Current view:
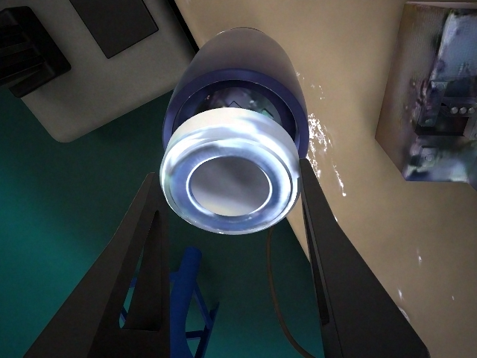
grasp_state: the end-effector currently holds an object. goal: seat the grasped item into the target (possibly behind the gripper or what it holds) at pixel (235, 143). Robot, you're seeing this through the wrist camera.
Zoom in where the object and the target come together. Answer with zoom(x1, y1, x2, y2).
zoom(140, 40, 370, 270)
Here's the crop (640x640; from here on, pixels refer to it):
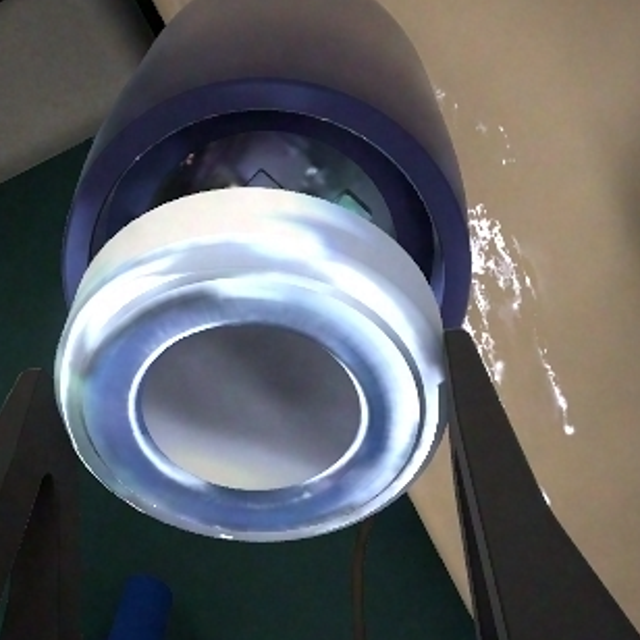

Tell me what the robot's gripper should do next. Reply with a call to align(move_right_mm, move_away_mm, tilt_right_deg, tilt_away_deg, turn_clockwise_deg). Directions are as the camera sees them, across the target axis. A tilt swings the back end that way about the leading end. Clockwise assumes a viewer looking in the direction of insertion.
align(0.3, -3.9, -1, -10, 0)

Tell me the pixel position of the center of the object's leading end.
[256, 354]

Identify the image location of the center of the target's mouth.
[265, 288]

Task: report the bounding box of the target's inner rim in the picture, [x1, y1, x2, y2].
[88, 108, 442, 436]

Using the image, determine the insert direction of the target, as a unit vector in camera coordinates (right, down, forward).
[0.04, -0.50, 0.87]
